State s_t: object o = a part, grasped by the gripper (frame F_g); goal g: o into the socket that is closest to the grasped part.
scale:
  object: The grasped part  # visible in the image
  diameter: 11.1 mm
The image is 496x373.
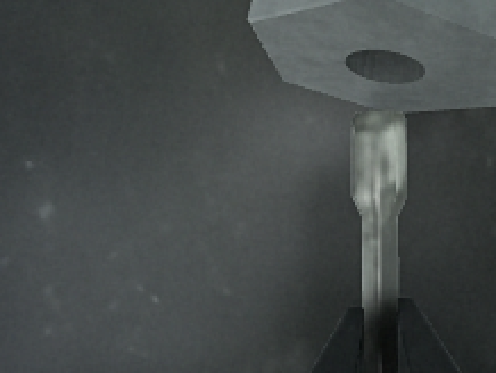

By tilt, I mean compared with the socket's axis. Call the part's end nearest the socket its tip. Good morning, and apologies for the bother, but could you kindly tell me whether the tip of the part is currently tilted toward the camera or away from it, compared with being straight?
Toward
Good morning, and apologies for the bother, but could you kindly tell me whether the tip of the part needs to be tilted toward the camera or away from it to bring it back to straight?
Away
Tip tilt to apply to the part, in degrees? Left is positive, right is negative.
-10°
